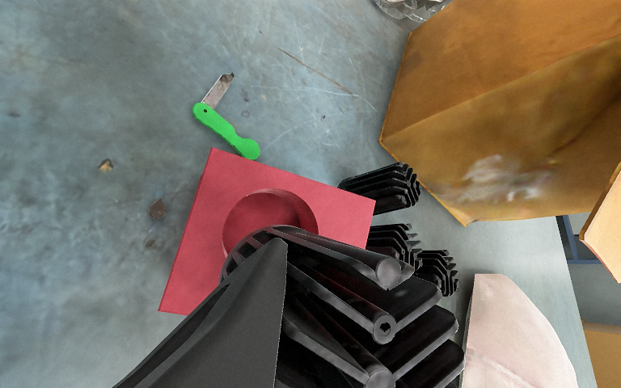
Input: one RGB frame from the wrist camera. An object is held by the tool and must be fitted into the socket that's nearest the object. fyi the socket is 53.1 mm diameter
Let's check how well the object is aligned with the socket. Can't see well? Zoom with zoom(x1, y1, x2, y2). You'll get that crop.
zoom(130, 18, 500, 388)
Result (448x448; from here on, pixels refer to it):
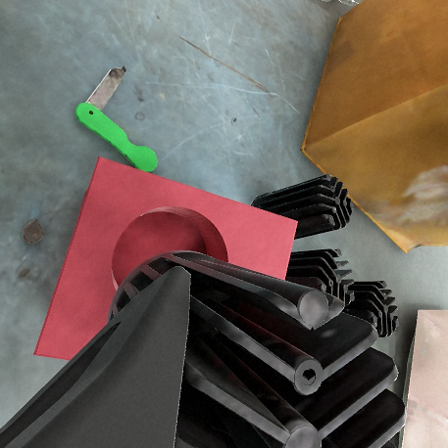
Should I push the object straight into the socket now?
No. Move the object 3.1 mm right and 16.8 mm up in the image. Then push it straight in.
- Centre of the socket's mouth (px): (173, 264)
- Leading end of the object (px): (179, 319)
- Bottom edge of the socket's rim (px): (172, 324)
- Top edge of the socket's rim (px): (173, 206)
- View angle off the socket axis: 12°
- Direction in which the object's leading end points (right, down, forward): [-0.34, 0.07, 0.94]
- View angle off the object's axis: 19°
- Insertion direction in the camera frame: [-0.31, 0.06, 0.95]
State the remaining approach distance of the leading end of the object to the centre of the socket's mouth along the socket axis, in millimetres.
Can't tell exactly when looking along the axis: roughly 24 to 40 mm. A look from the side would settle it.
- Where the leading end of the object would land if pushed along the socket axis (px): (165, 302)
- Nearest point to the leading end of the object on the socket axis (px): (188, 271)
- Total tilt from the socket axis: 2°
